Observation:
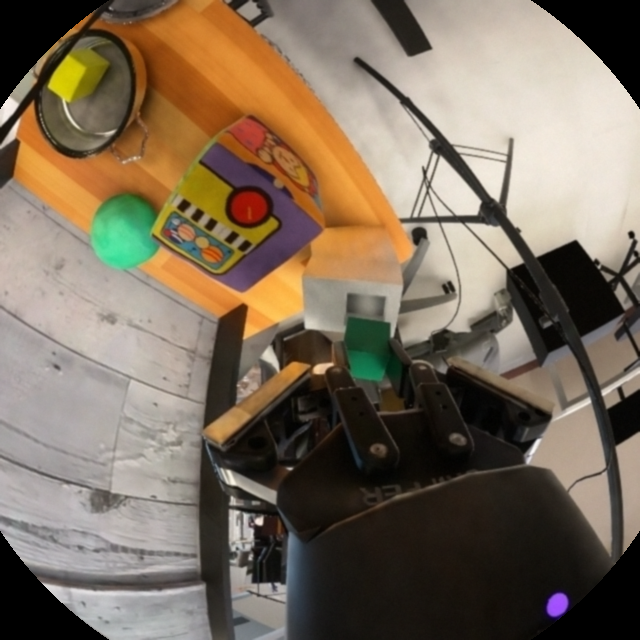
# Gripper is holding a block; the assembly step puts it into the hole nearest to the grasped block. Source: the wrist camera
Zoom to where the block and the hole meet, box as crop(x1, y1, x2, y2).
crop(280, 260, 420, 400)
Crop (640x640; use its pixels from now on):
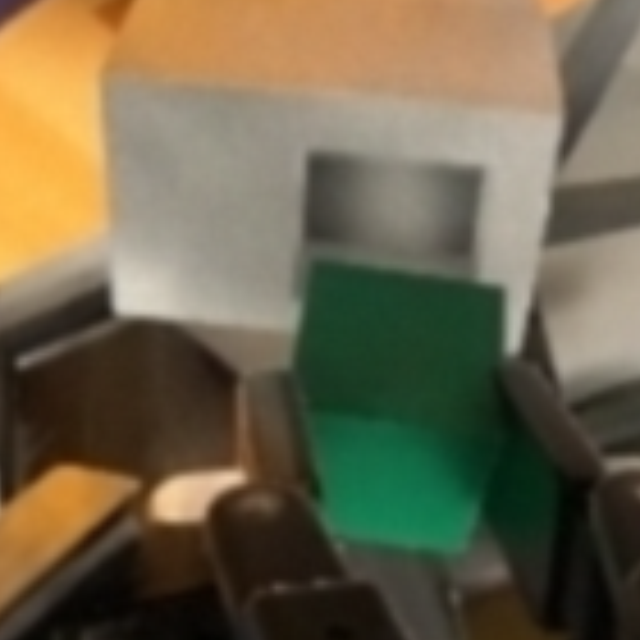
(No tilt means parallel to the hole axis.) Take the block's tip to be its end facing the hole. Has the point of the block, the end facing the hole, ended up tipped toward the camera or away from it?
Toward the camera
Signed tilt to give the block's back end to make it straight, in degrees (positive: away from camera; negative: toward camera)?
-7°
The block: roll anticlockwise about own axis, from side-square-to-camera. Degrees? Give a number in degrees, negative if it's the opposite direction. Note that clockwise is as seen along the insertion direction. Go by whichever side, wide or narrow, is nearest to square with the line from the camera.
-4
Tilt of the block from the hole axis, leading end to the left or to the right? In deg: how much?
1° right
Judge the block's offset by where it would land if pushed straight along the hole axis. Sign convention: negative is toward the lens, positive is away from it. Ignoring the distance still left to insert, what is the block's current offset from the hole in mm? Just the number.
8.8
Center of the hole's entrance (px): (389, 236)
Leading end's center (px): (396, 335)
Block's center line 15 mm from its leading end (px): (389, 409)
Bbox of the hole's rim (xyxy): [290, 148, 496, 318]
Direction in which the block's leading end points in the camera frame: [0.19, -0.69, 0.69]
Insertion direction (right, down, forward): [0.18, -0.61, 0.77]
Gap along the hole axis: 13.9 mm
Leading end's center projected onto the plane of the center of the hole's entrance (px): (400, 280)
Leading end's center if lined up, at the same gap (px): (384, 290)
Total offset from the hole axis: 9.1 mm
